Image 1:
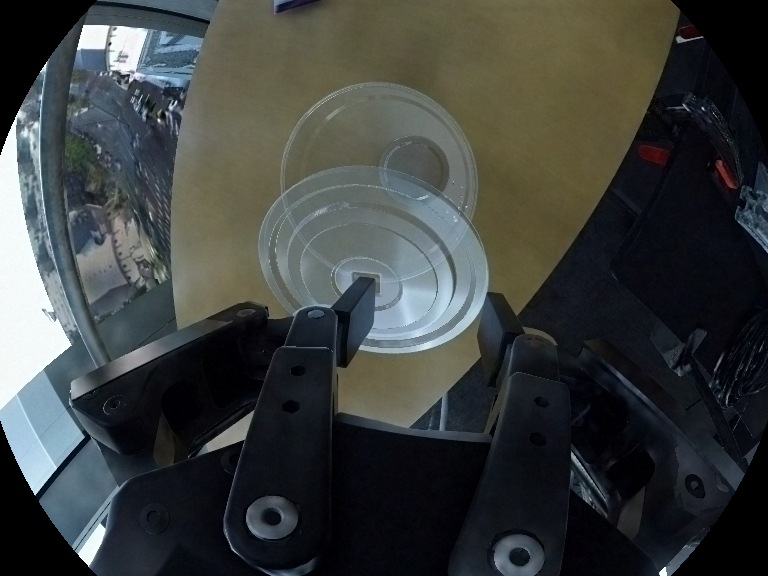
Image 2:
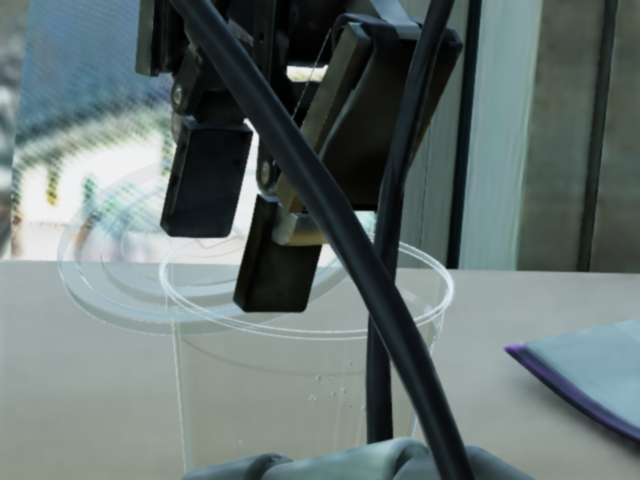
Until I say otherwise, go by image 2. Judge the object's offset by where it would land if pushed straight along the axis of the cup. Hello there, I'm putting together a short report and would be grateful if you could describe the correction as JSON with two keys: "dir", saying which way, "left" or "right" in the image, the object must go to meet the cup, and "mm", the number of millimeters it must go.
{"dir": "right", "mm": 28.9}
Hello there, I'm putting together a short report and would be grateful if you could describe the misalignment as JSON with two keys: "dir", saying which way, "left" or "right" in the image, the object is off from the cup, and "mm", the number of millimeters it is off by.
{"dir": "left", "mm": 28.9}
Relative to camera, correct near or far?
Far
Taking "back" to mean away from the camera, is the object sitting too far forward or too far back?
too far forward
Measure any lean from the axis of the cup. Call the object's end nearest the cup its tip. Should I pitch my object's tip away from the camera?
No.
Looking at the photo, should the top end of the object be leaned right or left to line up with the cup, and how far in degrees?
Right, 12°
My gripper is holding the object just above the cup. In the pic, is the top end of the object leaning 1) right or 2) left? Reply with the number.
2
